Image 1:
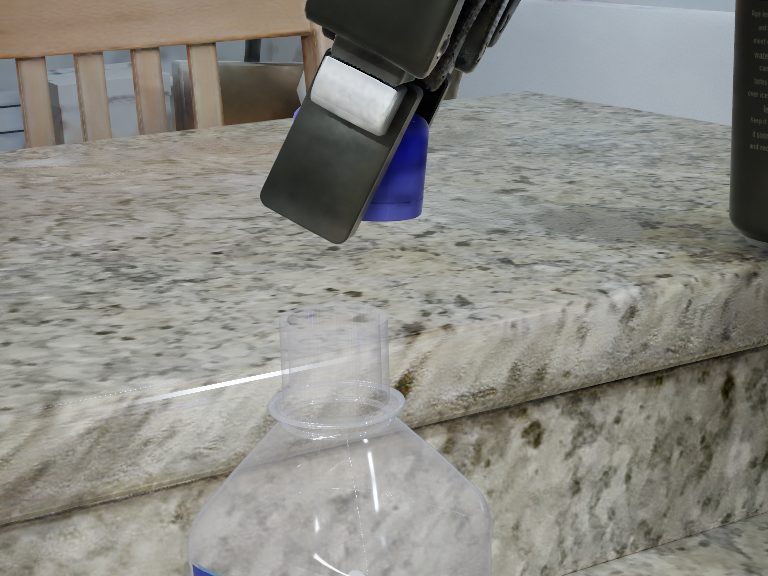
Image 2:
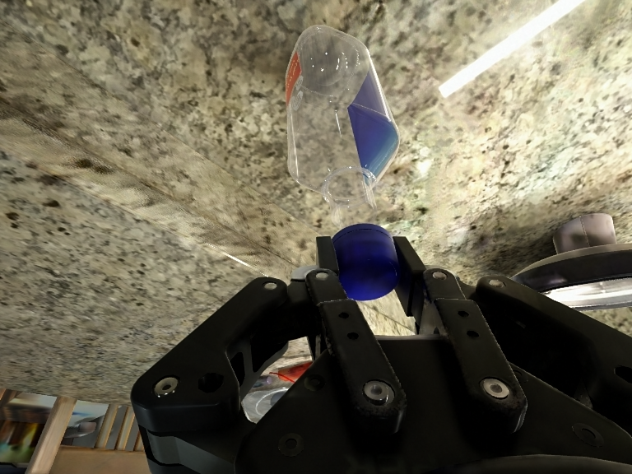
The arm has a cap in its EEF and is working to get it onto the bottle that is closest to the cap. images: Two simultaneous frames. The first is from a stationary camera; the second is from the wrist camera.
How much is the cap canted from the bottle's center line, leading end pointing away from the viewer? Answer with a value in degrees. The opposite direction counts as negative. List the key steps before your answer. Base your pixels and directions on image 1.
Leading end at [353, 206]
10 mm back along its center line: [357, 163]
If it were straight, that would be at [351, 163]
The difference has a component of 0.1 px away from the viewer
At about 0.81 px/mm, that's 0.1 / 0.81 = 0.1 mm
Its tail end leans asin(0.1 / 10) = 1° that way, so its leading end points toward the viewer
Answer: -1
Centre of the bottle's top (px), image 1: [333, 318]
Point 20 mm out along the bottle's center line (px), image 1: [330, 233]
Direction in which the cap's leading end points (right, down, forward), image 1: [-0.10, 0.96, 0.24]
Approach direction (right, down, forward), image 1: [0.03, 0.96, 0.26]
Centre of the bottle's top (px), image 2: [354, 215]
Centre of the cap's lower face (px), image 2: [360, 247]
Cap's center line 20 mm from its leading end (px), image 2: [366, 279]
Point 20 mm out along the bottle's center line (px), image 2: [359, 243]
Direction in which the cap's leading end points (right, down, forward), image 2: [-0.03, -0.69, 0.72]
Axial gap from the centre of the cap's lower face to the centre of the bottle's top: 26.2 mm
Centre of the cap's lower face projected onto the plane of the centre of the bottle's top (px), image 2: [353, 208]
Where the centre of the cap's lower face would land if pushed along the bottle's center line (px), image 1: [357, 317]
